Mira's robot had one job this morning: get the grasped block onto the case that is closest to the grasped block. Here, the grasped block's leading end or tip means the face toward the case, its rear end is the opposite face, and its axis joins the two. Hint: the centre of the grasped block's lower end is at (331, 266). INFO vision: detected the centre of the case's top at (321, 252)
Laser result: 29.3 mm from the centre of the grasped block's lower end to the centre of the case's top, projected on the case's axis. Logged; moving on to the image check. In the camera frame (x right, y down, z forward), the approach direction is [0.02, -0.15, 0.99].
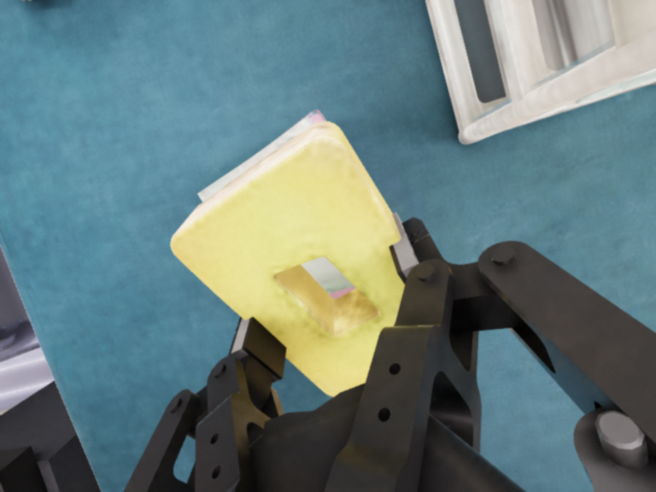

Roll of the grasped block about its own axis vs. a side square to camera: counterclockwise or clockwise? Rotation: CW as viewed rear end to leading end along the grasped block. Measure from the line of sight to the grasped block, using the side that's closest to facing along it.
counterclockwise

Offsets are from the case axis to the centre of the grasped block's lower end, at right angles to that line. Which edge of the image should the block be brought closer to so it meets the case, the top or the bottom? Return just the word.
top

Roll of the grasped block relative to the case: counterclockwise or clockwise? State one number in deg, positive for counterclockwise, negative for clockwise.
-1

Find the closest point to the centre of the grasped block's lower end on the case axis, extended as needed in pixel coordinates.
(318, 262)

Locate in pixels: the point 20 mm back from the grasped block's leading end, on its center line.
(332, 295)

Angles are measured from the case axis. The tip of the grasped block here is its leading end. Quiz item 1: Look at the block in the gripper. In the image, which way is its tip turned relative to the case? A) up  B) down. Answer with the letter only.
A

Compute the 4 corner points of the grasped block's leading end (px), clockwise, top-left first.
(185, 212), (330, 110), (450, 310), (332, 360)

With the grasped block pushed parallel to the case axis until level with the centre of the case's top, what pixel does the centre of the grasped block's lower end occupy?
(331, 254)

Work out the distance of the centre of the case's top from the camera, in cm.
17.0 cm
